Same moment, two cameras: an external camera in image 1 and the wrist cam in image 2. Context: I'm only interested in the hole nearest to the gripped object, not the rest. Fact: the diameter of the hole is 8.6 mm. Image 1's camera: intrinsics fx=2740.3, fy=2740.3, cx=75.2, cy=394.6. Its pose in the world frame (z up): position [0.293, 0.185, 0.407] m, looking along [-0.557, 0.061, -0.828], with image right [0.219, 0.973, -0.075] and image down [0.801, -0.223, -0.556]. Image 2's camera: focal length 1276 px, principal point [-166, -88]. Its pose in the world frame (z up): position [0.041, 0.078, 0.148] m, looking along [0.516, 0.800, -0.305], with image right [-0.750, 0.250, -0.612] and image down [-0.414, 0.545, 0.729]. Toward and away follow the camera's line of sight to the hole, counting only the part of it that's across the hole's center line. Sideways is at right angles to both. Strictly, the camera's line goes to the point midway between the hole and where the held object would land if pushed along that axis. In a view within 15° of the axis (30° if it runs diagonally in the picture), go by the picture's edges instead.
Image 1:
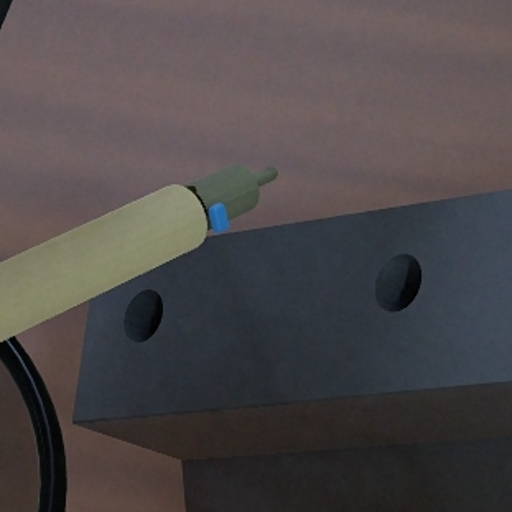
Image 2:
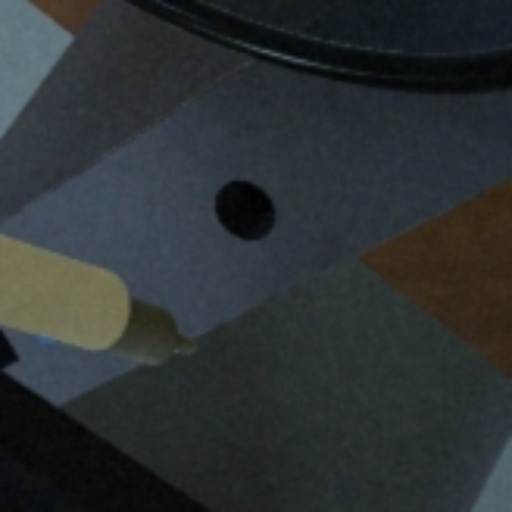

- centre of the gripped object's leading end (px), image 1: [275, 171]
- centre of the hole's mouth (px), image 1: [398, 283]
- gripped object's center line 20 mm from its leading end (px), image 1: [176, 217]
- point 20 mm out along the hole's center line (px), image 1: [304, 242]
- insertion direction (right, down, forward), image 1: [0.72, 0.25, 0.64]
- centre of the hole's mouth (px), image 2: [244, 210]
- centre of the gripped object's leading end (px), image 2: [193, 347]
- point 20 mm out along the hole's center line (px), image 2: [186, 263]
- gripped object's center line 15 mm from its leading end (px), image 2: [109, 322]
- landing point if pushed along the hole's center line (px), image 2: [274, 262]
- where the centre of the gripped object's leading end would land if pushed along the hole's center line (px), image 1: [408, 230]
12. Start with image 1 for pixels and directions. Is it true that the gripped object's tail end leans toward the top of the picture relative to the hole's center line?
no
